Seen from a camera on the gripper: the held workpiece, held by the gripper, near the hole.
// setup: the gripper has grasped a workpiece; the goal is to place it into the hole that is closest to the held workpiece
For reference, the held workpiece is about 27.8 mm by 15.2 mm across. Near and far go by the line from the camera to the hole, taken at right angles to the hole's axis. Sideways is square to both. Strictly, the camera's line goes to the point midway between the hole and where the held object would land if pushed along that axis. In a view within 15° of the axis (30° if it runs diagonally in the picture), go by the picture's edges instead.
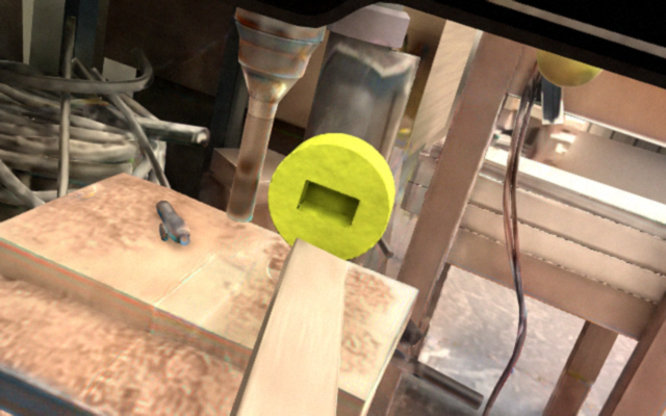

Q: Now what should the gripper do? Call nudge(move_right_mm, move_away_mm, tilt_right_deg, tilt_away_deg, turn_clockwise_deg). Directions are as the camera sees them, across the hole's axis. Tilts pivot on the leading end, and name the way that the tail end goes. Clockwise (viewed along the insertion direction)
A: nudge(-9.3, -15.8, -5, 7, -7)
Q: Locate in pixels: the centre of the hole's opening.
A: (327, 204)
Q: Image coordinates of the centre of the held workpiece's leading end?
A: (315, 262)
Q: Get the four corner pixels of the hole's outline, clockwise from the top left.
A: (306, 179), (360, 199), (349, 229), (296, 209)
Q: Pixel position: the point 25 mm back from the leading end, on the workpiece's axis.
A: (311, 282)
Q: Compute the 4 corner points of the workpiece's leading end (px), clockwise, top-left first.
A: (296, 237), (348, 261), (334, 287), (283, 263)
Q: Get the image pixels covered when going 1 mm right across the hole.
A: 1.9
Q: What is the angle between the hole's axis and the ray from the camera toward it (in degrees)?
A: 21.8°
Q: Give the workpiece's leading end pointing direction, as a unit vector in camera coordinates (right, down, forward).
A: [0.05, -0.27, 0.96]
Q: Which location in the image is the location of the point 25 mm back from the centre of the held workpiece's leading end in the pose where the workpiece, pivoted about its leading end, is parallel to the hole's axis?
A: (303, 284)
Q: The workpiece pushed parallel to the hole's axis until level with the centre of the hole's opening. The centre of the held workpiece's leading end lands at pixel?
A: (329, 236)
